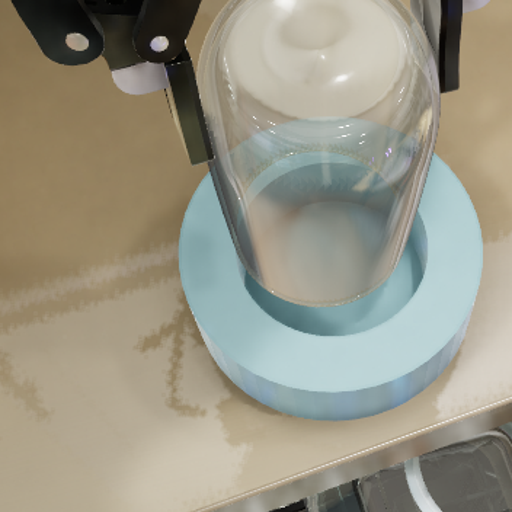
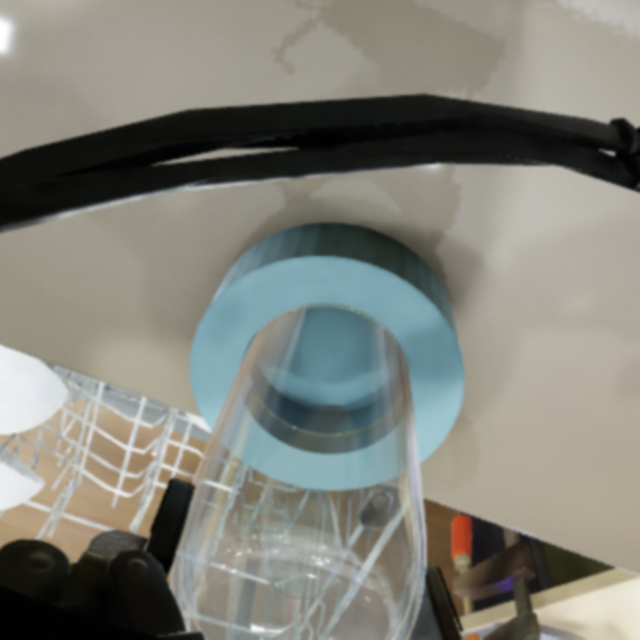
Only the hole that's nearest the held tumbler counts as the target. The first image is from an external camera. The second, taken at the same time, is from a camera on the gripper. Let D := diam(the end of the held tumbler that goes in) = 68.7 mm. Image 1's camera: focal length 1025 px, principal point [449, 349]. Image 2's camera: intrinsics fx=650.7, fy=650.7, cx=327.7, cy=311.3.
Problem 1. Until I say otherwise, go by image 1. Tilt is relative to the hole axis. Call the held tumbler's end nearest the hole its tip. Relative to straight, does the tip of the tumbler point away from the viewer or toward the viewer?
away
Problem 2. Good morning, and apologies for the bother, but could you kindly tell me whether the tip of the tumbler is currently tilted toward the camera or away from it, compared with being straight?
Away
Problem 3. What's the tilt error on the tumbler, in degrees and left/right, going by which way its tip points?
2° left
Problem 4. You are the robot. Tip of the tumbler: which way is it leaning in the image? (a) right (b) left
b
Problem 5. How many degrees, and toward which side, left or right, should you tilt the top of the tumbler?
2 degrees, left
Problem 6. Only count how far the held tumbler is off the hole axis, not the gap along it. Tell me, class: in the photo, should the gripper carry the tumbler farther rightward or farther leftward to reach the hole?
It should carry it farther rightward.
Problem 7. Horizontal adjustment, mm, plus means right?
4 mm
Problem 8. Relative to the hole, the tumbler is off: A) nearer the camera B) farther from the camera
B
